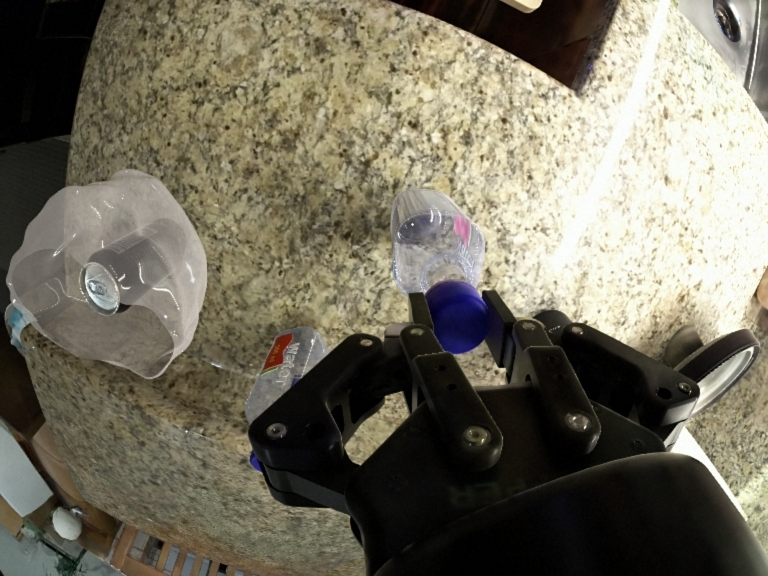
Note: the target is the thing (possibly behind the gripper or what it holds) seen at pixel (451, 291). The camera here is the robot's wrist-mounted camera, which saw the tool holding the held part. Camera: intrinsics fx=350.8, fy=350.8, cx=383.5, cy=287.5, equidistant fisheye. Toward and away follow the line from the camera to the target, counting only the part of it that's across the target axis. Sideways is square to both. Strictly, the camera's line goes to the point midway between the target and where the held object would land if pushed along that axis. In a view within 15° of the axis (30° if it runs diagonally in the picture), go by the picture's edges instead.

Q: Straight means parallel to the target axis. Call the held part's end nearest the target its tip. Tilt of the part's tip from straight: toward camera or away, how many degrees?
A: Away, 4°
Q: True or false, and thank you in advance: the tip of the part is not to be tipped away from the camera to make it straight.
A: True
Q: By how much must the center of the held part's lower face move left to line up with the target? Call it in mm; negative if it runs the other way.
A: -3
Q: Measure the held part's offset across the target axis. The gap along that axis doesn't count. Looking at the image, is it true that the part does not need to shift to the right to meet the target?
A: No
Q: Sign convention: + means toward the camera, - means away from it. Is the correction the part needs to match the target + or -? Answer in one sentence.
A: The correction is -.
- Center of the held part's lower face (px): [451, 307]
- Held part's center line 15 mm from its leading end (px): [456, 321]
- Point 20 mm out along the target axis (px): [458, 308]
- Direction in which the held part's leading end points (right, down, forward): [0.00, -0.35, 0.94]
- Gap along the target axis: 23 mm
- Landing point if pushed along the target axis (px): [443, 287]
